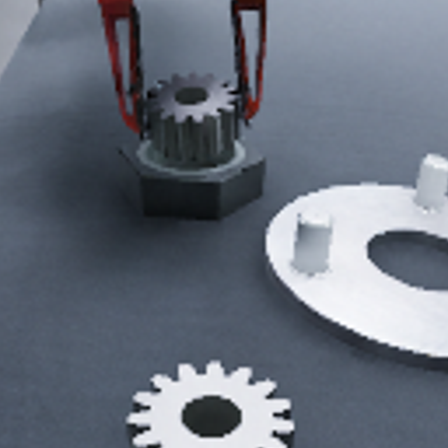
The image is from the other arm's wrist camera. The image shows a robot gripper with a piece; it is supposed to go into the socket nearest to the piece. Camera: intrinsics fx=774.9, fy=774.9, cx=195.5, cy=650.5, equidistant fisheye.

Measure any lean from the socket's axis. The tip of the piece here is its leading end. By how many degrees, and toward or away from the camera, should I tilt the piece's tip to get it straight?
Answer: 14 degrees, toward the camera.

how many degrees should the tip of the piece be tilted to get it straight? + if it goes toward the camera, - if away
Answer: +14°

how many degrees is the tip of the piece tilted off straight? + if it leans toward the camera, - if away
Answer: -14°
